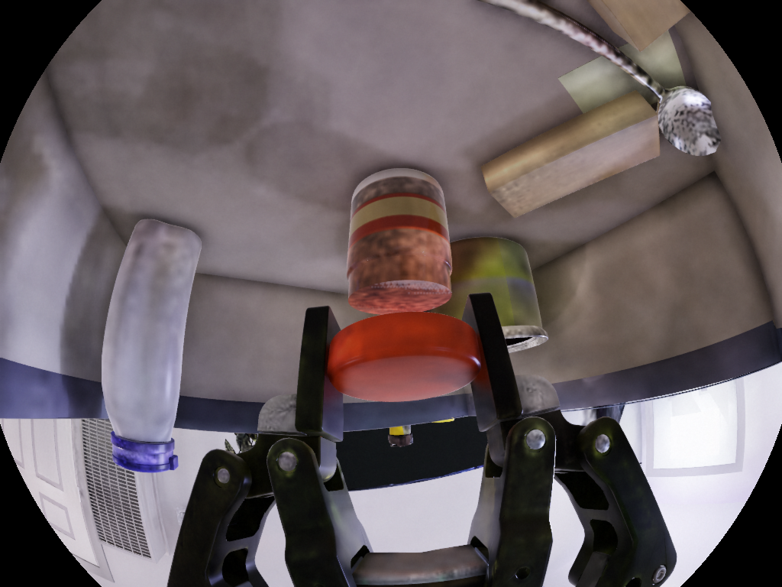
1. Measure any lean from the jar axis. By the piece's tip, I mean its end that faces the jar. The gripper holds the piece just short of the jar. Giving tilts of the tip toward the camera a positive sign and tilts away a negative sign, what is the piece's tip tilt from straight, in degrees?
-16°
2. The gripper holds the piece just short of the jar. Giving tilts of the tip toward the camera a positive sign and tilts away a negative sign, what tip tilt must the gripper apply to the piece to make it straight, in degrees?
+16°
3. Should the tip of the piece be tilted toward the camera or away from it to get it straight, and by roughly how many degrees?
Toward the camera, 16°
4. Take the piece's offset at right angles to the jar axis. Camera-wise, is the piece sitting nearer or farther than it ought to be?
nearer
